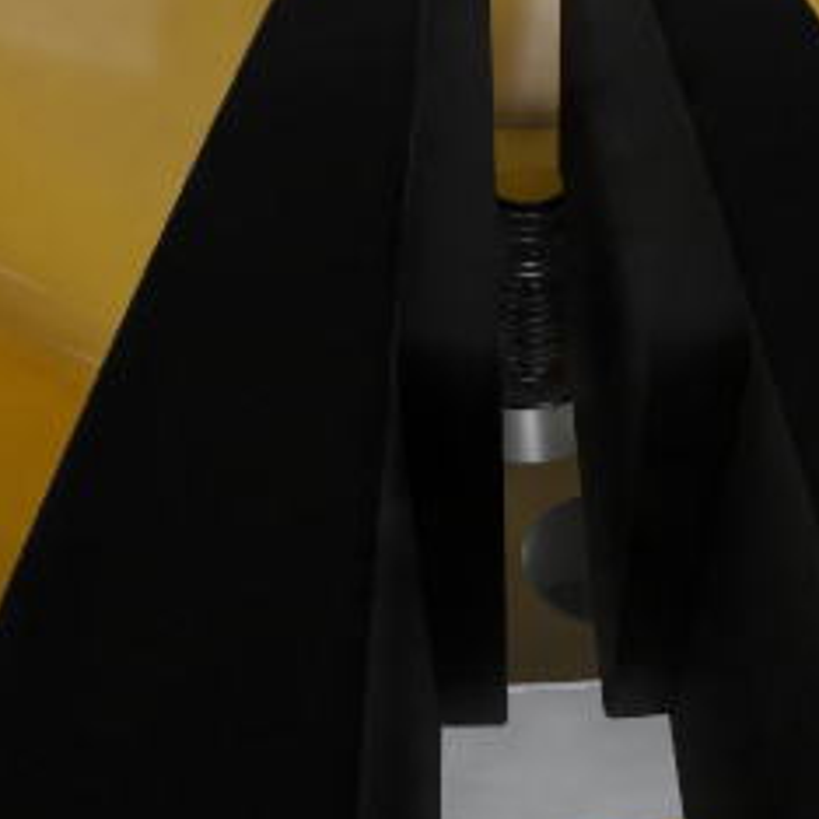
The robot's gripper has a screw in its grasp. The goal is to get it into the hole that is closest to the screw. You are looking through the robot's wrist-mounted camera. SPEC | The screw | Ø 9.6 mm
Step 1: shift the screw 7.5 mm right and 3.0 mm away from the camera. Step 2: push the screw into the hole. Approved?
Yes. It's already straight, so go ahead.
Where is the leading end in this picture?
(528, 423)
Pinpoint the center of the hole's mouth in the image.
(615, 554)
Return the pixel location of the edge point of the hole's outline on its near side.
(612, 624)
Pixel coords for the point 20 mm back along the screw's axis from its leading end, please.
(527, 194)
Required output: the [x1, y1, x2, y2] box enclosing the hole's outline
[522, 492, 708, 624]
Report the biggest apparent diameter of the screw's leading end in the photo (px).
133 px
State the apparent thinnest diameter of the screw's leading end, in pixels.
86 px
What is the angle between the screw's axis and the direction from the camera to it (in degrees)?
47 deg
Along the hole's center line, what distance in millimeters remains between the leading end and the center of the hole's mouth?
18.5 mm
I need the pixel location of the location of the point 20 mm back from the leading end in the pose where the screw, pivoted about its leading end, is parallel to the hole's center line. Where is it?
(535, 195)
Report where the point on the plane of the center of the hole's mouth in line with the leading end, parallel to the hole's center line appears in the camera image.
(522, 576)
